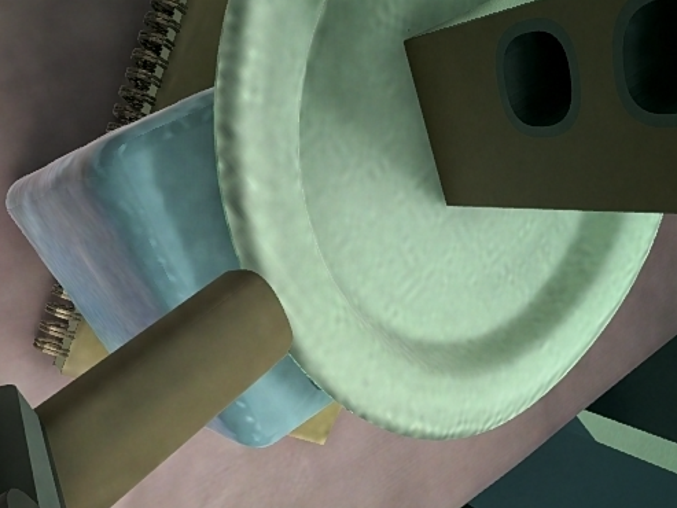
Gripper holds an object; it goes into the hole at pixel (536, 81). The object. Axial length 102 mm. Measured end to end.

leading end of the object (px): (263, 308)
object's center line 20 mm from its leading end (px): (175, 377)
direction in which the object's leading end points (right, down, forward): [0.67, -0.56, 0.48]
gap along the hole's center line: 86.9 mm
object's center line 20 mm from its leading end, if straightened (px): (165, 369)
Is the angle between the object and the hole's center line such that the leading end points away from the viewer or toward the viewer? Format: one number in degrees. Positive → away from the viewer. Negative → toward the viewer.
8
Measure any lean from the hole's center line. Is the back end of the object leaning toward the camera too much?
Yes
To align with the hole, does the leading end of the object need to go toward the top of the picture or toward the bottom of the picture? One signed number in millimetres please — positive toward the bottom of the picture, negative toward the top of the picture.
-11.2
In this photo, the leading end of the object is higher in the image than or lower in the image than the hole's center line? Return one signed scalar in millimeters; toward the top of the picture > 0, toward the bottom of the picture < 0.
-11.2
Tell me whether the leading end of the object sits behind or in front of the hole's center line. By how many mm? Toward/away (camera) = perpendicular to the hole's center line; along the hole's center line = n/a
1.6 mm in front
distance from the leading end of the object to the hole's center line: 11.3 mm
